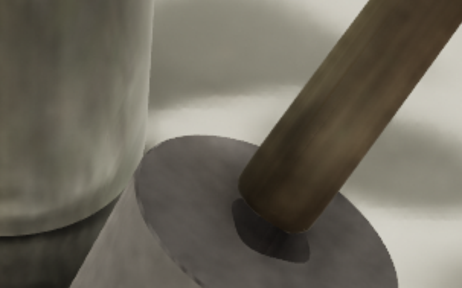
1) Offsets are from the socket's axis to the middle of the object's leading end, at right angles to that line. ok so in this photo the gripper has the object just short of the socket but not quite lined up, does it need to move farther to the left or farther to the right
farther to the right
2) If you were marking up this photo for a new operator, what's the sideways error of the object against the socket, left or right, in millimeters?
Left, 3.1 mm
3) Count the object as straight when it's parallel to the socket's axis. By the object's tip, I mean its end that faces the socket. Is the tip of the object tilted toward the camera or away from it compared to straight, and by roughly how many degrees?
Toward the camera, 20°
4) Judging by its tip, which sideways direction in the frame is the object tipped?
Left
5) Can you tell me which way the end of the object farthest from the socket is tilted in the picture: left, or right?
Right
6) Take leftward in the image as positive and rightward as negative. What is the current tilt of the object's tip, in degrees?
5°
